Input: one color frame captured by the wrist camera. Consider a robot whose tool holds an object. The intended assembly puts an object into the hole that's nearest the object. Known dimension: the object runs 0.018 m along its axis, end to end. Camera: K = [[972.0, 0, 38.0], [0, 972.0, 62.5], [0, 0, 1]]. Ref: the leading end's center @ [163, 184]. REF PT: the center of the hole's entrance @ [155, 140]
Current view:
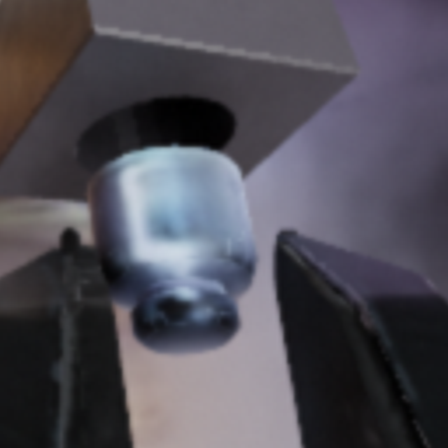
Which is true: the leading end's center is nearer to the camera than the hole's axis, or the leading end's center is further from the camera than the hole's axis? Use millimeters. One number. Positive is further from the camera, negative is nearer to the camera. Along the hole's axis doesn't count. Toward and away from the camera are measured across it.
-1
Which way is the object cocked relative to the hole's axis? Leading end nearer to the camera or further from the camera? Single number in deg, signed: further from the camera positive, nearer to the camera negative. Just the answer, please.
3
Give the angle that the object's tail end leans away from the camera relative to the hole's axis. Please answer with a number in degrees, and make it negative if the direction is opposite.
-3
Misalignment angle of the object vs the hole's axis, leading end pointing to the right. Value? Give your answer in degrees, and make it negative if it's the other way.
4
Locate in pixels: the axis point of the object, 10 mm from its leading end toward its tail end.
[175, 265]
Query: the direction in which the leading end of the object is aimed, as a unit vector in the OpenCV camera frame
[-0.06, -0.79, 0.61]
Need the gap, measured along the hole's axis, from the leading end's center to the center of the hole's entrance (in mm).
6 mm
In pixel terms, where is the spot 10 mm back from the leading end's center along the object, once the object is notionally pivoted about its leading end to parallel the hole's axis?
[182, 266]
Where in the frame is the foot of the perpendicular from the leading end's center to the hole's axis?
[166, 187]
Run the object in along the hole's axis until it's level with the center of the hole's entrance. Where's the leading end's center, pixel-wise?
[152, 137]
